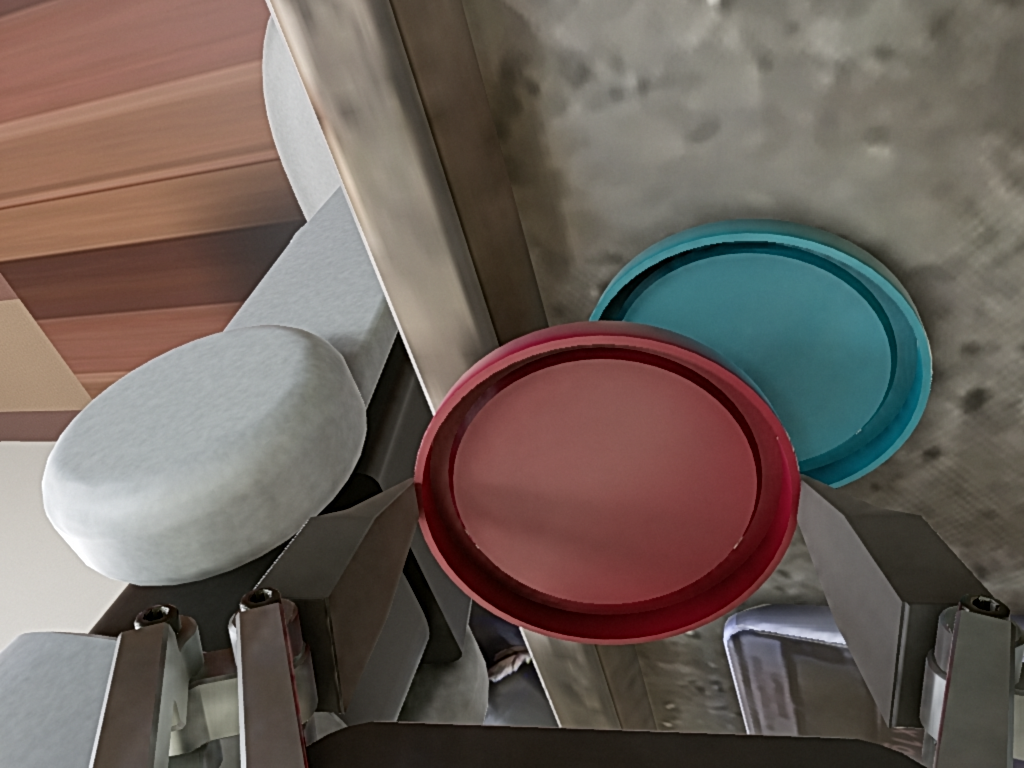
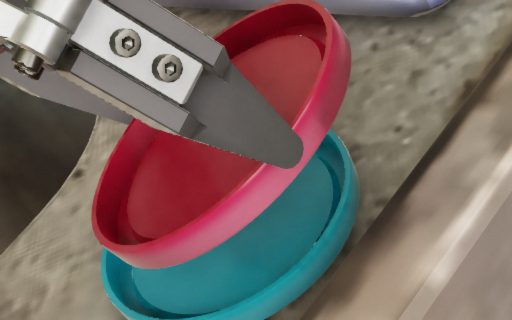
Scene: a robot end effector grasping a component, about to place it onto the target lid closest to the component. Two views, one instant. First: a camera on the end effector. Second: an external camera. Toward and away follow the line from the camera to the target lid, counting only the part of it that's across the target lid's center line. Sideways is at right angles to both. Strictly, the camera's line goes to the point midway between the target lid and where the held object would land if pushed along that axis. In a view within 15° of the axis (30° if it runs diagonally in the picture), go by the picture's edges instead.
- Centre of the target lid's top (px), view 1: (743, 384)
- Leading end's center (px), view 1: (601, 484)
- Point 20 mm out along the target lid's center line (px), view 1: (738, 438)
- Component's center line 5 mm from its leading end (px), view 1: (601, 497)
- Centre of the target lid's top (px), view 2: (221, 212)
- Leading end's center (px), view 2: (229, 141)
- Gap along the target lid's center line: 36.0 mm
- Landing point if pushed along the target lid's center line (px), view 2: (288, 233)
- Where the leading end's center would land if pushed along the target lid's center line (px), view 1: (629, 385)
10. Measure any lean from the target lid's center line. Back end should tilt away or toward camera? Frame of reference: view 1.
away
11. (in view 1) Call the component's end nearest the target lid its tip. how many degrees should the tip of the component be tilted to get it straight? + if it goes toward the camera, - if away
+11°
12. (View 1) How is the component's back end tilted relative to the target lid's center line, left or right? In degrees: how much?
Right, 11°
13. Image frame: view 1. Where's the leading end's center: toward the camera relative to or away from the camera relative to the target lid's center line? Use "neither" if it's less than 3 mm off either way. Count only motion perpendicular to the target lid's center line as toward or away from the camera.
Away
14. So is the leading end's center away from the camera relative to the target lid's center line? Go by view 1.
Yes
